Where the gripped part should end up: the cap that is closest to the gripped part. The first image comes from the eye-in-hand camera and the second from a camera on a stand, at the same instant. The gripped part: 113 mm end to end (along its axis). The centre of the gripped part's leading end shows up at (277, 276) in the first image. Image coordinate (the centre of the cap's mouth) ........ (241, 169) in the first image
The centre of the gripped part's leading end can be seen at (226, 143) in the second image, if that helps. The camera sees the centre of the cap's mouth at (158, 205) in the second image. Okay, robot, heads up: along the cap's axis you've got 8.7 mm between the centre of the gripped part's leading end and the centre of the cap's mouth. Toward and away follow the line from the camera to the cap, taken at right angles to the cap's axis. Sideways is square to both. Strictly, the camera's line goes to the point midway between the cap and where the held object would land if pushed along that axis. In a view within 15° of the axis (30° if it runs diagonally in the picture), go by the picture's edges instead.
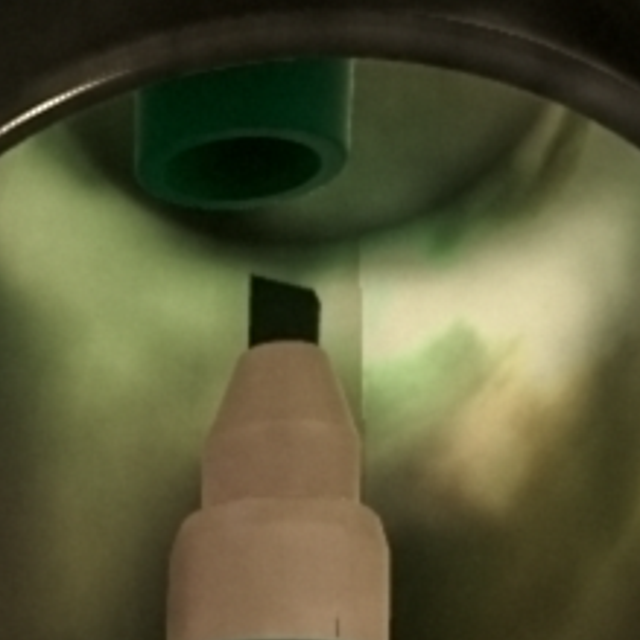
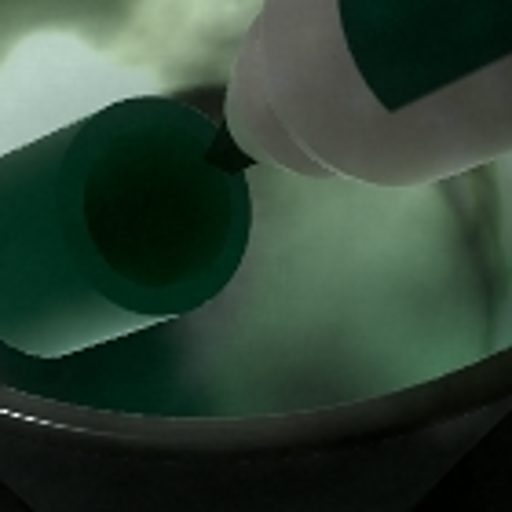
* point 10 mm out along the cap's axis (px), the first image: (239, 300)
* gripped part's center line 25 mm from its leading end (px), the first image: (269, 596)
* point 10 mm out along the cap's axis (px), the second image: (225, 182)
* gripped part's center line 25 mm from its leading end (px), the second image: (414, 40)
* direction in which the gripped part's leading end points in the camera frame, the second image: [-0.31, -0.01, 0.95]
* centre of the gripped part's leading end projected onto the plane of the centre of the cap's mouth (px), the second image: (168, 166)
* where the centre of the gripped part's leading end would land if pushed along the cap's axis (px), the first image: (278, 161)

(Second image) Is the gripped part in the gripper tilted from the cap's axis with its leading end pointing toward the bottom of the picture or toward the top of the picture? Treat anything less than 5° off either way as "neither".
neither

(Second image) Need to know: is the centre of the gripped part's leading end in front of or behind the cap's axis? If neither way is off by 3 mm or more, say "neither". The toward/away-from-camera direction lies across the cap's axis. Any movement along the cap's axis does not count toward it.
neither

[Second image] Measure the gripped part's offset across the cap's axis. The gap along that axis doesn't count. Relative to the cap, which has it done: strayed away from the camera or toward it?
away

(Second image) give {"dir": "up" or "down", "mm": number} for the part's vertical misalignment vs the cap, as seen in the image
{"dir": "up", "mm": 2.4}

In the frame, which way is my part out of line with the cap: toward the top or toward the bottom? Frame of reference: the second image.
top

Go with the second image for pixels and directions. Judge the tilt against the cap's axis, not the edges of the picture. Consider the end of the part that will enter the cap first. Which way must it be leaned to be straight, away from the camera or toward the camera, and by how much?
Toward the camera, 3°

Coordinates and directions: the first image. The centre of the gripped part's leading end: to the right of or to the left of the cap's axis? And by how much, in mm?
right, 2.9 mm

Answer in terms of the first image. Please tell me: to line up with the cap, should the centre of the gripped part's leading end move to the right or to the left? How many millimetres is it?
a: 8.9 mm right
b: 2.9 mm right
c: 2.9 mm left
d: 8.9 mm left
c

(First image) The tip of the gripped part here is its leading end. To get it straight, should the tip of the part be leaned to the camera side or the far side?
Lean it 5° to the camera side.

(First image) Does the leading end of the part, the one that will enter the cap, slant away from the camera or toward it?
away
